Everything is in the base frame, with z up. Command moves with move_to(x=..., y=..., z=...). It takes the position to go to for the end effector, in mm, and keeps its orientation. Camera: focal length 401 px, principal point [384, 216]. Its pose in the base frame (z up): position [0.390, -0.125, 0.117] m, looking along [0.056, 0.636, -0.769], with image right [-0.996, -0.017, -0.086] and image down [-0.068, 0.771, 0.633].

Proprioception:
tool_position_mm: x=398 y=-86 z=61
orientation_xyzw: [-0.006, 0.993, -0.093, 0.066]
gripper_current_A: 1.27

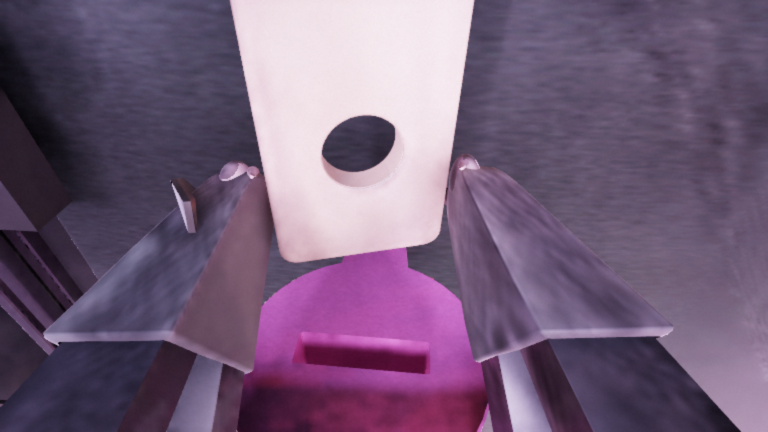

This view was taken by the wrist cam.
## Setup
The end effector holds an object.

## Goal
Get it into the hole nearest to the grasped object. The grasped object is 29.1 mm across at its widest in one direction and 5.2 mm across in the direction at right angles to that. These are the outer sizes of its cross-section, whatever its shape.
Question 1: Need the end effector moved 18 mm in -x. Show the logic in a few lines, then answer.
Now at x=398 y=-86 z=61
Move by x=-18 y=0 z=0
x: 398 - 18 = 380
y: -86 + 0 = -86
z: 61 + 0 = 61
So: move_to(x=380, y=-86, z=61)
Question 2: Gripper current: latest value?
1.27 A
